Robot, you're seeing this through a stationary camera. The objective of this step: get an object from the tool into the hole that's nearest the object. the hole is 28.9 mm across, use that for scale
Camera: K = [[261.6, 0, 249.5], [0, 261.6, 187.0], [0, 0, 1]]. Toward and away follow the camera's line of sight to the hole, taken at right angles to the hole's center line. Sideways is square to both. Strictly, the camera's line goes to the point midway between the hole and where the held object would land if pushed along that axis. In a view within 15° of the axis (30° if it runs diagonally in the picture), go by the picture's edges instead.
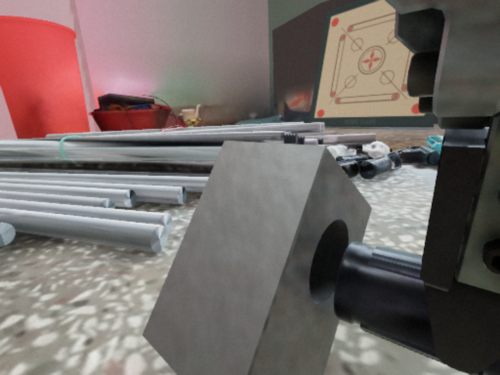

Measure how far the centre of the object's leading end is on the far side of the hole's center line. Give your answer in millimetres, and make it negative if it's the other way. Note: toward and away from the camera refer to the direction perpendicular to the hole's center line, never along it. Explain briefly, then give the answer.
Leading end at (347, 279), hole at (331, 261)
Gap along the axis ≈ 3.3 mm
Pushed straight in, it lands at (338, 275)
Its miss has a component of 11.2 px away from the camera
Scale that way ≈ 1.04 px/mm
Offset = 11.2 / 1.04 = 10.8 mm
Answer: +10.8

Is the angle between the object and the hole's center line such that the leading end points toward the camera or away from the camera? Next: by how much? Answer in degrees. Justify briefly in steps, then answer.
If it were straight, the object would be seen about 73° from end-on
It's seen about 76° from end-on
Its rear end leans 76 - 73 = 3° away from the camera, so its leading end points toward the camera
Answer: 3 degrees toward
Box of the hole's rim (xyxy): [309, 219, 348, 304]
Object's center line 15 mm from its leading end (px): (394, 293)
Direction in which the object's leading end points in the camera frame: [-0.79, -0.11, 0.60]
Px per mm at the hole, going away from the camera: 1.1
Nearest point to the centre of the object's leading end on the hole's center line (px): (340, 264)
